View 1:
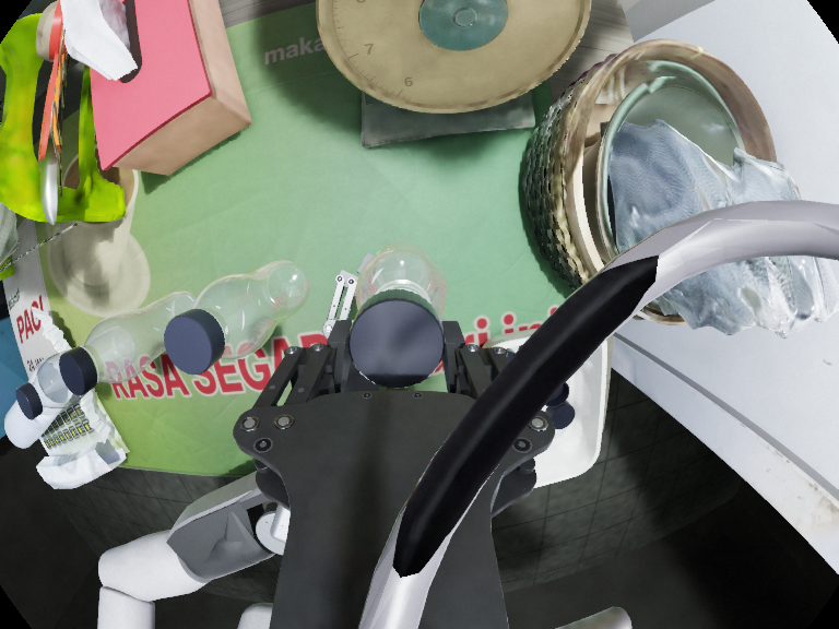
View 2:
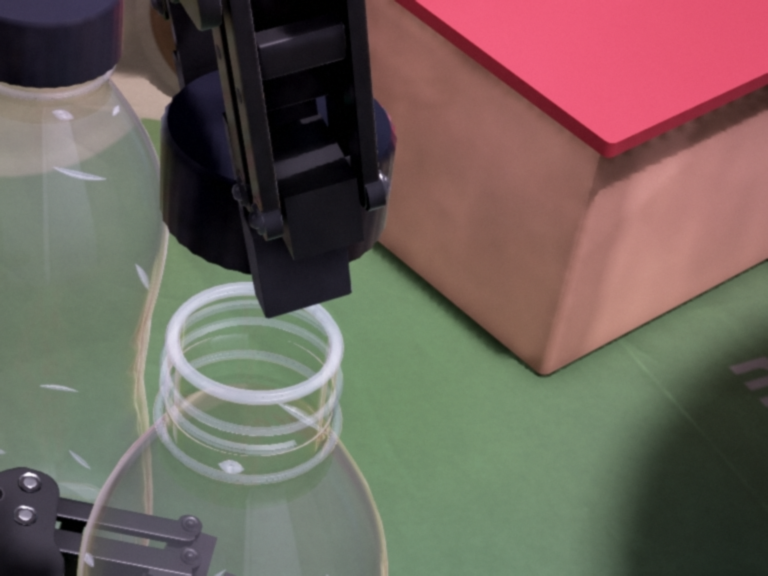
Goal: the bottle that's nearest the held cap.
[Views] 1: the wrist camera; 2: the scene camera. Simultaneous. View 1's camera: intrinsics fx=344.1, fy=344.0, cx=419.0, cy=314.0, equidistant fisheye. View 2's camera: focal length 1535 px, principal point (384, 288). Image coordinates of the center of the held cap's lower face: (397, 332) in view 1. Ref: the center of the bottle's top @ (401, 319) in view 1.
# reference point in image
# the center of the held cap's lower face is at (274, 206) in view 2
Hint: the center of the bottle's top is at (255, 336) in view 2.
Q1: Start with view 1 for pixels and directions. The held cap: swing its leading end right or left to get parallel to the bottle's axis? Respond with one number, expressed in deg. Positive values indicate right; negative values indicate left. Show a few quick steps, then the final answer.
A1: Leading end at (397, 332)
10 mm back along its center line: (396, 339)
If it were straight, that would be at (396, 339)
The difference has a component of 0.1 px left
At about 2.34 px/mm, that's 0.1 / 2.34 = 0.0 mm
Its rear end leans asin(0.0 / 10) = 0° that way
Answer: 0
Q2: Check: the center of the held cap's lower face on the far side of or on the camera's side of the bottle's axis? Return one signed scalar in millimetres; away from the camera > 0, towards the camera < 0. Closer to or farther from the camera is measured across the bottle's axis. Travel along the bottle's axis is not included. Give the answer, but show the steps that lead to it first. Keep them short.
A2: View 1: leading end at (397, 332), bottle at (401, 319)
View 2: leading end at (274, 206), bottle at (255, 336)
Let g be the gap along the axis, d the offset away from view 1's camera, and s the offset to the right in view 1
s ≈ -1.8 mm
In view 1 it looks 5.9 mm out along the axis: 0.27 g + 0.96 d + 0.02 s = 5.9
In view 2 it looks 23.3 mm out along the axis: 0.75 g - 0.2 d - 0.63 s = 23.3
Solving: g = 29.0 mm, d = -2.0 mm
Answer: -2.0
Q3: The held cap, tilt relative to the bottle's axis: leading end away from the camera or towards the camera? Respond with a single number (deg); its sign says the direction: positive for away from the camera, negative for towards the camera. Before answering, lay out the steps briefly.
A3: Leading end at (397, 332)
10 mm back along its center line: (396, 339)
If it were straight, that would be at (396, 339)
The difference has a component of 0.4 px away from the camera
At about 2.21 px/mm, that's 0.4 / 2.21 = 0.2 mm
Its rear end leans asin(0.2 / 10) = 1° that way, so its leading end points towards the camera
Answer: -1
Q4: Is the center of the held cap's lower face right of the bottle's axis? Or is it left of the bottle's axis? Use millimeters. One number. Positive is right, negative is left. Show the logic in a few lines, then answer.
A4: Leading end at (397, 332), bottle at (401, 319)
Gap along the axis ≈ 28.9 mm
Pushed straight on, it lands at (397, 315)
Its miss has a component of 3.4 px left
Scale that way ≈ 1.86 px/mm
Offset = 3.4 / 1.86 = 1.8 mm
Answer: -1.8
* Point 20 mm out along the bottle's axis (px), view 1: (401, 330)
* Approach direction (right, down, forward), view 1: [-0.05, -0.26, 0.97]
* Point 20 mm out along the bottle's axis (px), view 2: (262, 252)
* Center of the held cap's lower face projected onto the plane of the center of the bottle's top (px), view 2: (262, 328)
